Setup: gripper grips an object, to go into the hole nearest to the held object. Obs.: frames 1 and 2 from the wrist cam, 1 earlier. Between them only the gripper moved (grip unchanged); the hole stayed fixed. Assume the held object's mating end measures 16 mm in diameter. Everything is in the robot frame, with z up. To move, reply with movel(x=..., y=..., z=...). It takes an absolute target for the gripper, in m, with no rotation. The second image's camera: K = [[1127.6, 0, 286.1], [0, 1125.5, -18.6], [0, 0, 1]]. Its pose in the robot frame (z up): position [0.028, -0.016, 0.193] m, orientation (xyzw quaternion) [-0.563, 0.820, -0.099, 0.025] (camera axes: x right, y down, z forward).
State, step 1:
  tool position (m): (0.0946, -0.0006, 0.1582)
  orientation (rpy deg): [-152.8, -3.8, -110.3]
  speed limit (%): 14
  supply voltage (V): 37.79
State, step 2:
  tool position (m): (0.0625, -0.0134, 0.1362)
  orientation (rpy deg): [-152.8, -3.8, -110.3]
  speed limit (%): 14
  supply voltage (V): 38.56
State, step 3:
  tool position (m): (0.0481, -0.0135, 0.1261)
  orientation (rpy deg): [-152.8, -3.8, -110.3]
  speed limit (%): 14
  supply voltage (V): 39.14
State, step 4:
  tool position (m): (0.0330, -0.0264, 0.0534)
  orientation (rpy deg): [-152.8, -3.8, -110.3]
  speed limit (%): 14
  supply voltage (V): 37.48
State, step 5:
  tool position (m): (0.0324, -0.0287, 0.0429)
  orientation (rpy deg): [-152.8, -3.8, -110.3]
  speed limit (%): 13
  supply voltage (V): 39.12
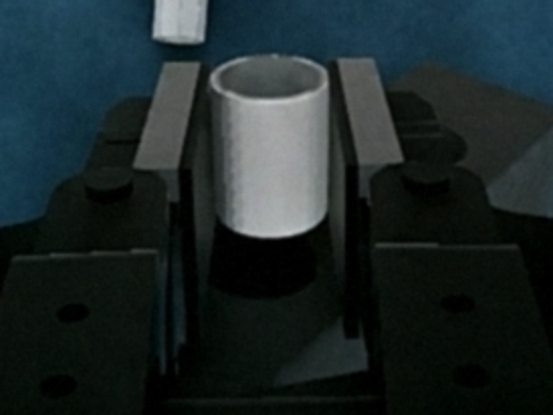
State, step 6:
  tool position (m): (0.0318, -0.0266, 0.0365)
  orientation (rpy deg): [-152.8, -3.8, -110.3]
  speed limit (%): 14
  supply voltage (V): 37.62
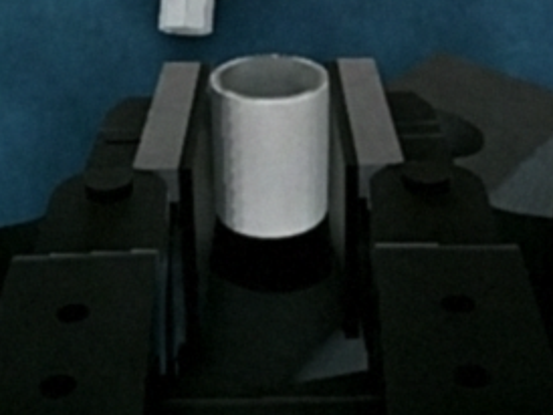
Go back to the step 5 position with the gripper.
movel(x=0.0324, y=-0.0287, z=0.0429)
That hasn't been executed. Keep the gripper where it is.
movel(x=0.0318, y=-0.0266, z=0.0365)
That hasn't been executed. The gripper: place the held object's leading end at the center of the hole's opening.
movel(x=0.0263, y=-0.0242, z=0.0310)
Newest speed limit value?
14%
